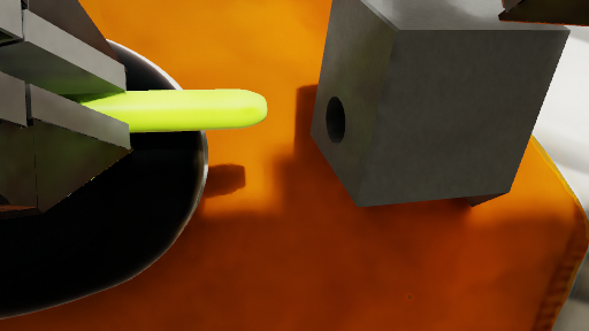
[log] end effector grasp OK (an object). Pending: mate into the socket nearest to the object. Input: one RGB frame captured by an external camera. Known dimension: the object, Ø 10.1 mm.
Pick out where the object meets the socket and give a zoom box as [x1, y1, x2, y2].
[130, 10, 380, 260]
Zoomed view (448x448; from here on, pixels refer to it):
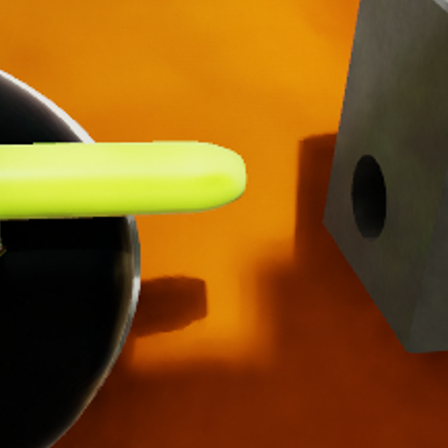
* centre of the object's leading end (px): (240, 176)
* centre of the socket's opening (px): (368, 198)
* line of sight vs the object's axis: 72 degrees
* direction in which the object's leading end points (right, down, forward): [0.93, -0.05, 0.35]
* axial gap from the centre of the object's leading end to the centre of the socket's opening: 17.4 mm
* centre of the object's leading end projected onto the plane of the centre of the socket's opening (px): (353, 171)
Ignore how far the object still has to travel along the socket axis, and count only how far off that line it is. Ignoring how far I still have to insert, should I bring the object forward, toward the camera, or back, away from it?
I should bring it forward.
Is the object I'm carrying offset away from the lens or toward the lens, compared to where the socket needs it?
It's offset away from the lens.
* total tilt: 2 degrees
